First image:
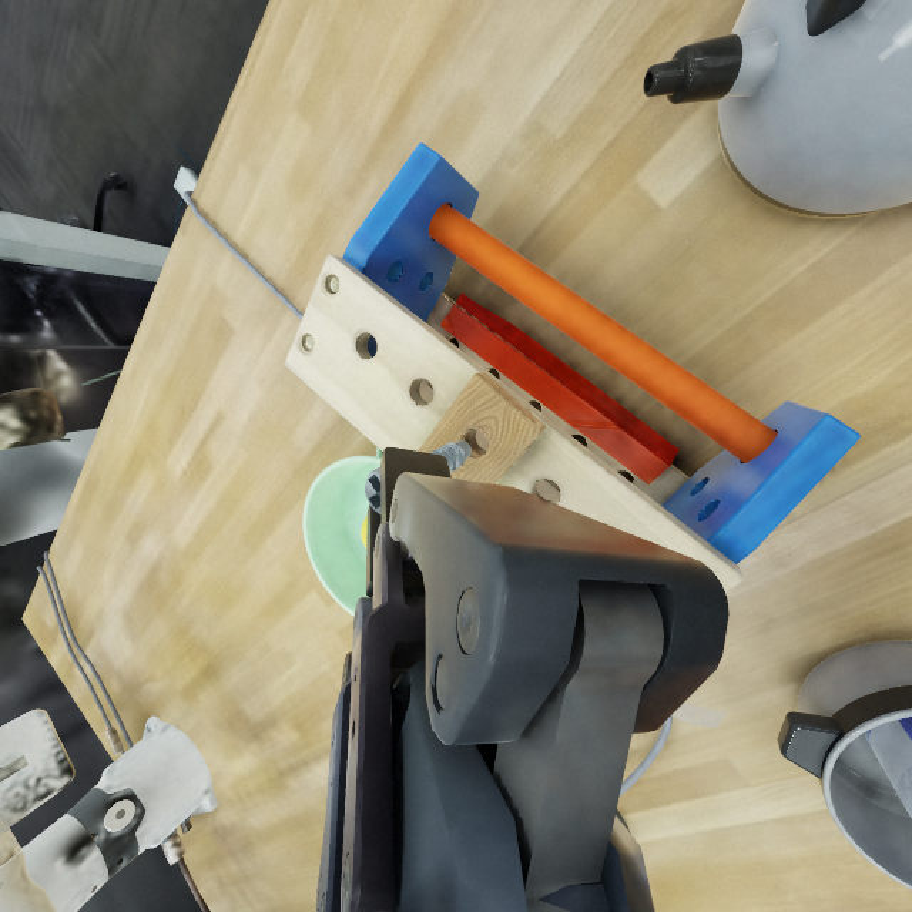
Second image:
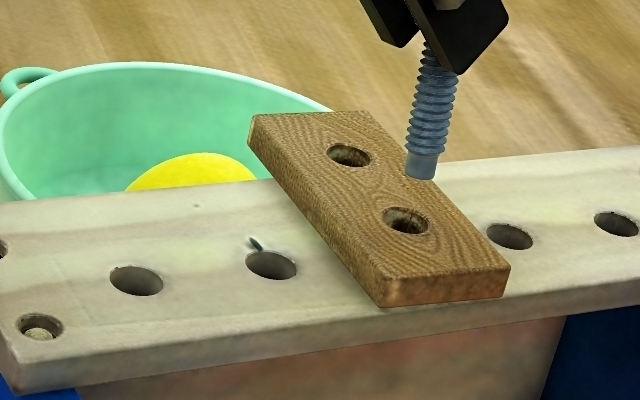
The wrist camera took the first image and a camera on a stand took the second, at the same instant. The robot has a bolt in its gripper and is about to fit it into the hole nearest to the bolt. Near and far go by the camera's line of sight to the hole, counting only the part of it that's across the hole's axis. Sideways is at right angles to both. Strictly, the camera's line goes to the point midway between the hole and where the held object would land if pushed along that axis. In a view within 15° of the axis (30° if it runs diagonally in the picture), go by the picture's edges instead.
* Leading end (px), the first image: [464, 449]
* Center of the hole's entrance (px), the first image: [474, 443]
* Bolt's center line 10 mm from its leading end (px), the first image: [451, 456]
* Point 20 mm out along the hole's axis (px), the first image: [456, 452]
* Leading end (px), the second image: [418, 175]
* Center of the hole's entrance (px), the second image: [405, 220]
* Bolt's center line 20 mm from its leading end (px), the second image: [432, 106]
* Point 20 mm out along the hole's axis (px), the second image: [422, 158]
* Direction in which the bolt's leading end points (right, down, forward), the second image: [-0.17, 0.93, 0.33]
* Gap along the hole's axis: 15 mm
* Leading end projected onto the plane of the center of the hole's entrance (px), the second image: [406, 223]
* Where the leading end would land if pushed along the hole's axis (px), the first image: [477, 442]
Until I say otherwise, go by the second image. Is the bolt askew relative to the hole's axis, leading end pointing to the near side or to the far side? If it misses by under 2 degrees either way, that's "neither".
Near side
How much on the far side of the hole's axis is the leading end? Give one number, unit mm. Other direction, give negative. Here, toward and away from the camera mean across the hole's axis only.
-2
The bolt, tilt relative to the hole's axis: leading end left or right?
Right
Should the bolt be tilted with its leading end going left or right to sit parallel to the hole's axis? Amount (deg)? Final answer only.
4 degrees left
